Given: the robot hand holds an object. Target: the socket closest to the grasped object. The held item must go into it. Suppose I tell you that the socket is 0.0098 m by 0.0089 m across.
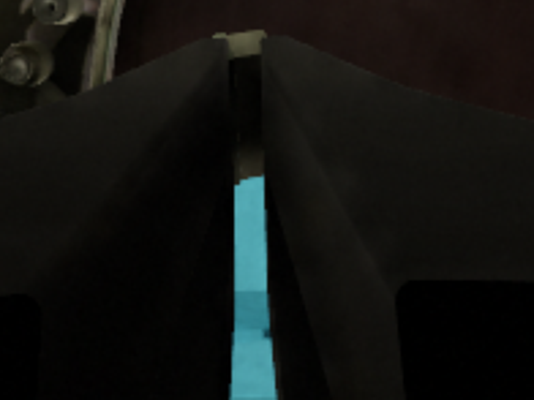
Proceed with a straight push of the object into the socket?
Not yet. Swing the object's tail end 2.2° to the far side, pivoting on its leading end. Turn it 10.6° clockwise, as seen from its tail end. Then slide it straight in.

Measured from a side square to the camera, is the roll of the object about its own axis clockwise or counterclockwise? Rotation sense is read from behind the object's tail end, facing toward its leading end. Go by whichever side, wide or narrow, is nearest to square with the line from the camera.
Counterclockwise

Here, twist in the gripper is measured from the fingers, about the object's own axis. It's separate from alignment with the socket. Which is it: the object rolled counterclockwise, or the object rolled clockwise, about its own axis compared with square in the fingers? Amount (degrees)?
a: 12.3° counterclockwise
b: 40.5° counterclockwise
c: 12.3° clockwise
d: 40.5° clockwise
a

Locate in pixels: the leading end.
[248, 169]

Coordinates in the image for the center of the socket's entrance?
[257, 315]

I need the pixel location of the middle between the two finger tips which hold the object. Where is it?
[246, 98]

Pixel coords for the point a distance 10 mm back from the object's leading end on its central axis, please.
[245, 103]

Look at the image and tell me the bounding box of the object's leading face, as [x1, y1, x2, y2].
[222, 153, 273, 187]

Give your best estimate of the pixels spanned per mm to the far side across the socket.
5.9

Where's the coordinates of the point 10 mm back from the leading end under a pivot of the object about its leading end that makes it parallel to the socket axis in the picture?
[243, 100]
